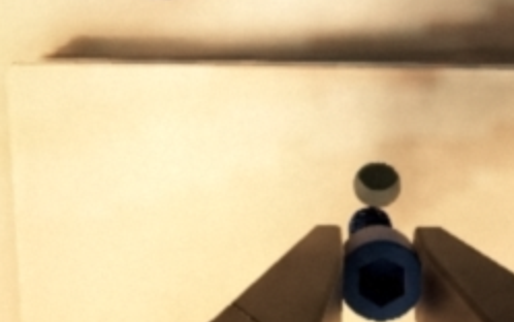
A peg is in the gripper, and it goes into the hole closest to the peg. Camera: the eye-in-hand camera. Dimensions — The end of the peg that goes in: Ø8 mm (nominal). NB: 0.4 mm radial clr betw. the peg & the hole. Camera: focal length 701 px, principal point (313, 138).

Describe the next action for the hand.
Tilt the peg's tail end 5 degrees left, pivoting on its leading end. Move the peg 1.1 mm right and 6.2 mm up in the image. Then slide it straight in.

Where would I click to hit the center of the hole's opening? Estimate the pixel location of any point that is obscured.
(377, 185)

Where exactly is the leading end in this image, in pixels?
(369, 227)

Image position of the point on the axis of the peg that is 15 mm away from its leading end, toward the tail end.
(375, 253)

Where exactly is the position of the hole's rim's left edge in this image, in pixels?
(353, 184)

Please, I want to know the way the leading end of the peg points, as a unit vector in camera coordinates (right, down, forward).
[0.02, -0.16, 0.99]

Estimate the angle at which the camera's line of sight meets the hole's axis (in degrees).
13

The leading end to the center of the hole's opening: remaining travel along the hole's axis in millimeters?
Hard to tell when looking along the axis: about 1 to 16 mm. A look from the side would help.

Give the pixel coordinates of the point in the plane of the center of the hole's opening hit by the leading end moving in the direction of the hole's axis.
(371, 216)

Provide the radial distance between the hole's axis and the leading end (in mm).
6.3
